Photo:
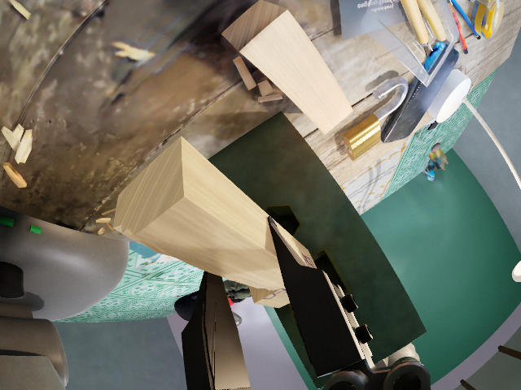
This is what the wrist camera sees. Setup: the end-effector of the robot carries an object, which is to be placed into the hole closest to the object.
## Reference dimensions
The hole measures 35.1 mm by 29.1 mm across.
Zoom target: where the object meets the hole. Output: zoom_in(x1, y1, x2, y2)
zoom_in(110, 110, 390, 390)
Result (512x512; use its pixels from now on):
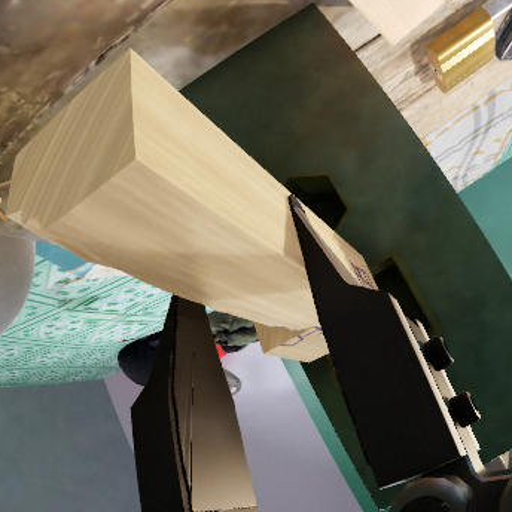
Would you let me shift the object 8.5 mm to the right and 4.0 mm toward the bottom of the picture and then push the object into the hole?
No. Tilt the object's tail end 10.2° to the right and 12.1° toward the bottom of the picture, pivoting on its leading end. Then make that move, and slide it straight in.
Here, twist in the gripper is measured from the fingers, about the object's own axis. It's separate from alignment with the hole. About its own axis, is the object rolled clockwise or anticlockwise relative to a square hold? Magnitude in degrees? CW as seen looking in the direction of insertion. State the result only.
clockwise, 0.2°
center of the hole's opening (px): (366, 320)
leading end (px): (336, 309)
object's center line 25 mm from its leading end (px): (301, 293)
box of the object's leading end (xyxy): [285, 256, 393, 362]
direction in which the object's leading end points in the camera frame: [0.50, 0.49, 0.72]
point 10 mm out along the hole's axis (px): (361, 322)
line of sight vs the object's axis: 24.8°
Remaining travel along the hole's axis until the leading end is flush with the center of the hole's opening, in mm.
Unclear from nearly end-on: roughly 0 to 11 mm. A look from the side would settle it.
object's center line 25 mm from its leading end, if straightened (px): (316, 312)
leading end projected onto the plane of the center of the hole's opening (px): (340, 309)
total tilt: 15.9°
